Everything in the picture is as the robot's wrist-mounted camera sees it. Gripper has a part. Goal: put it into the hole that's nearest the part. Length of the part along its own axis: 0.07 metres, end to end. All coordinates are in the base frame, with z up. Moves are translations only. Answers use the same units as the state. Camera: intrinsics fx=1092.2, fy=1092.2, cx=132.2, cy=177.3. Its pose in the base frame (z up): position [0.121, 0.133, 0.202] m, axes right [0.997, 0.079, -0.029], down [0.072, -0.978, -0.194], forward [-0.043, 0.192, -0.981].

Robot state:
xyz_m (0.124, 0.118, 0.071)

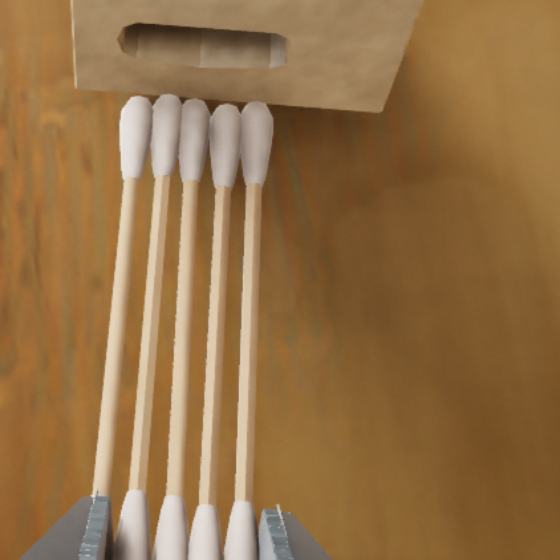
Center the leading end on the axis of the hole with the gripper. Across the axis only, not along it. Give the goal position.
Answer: (0.124, 0.119, 0.073)
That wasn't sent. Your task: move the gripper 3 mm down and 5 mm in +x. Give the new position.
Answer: (0.129, 0.118, 0.068)
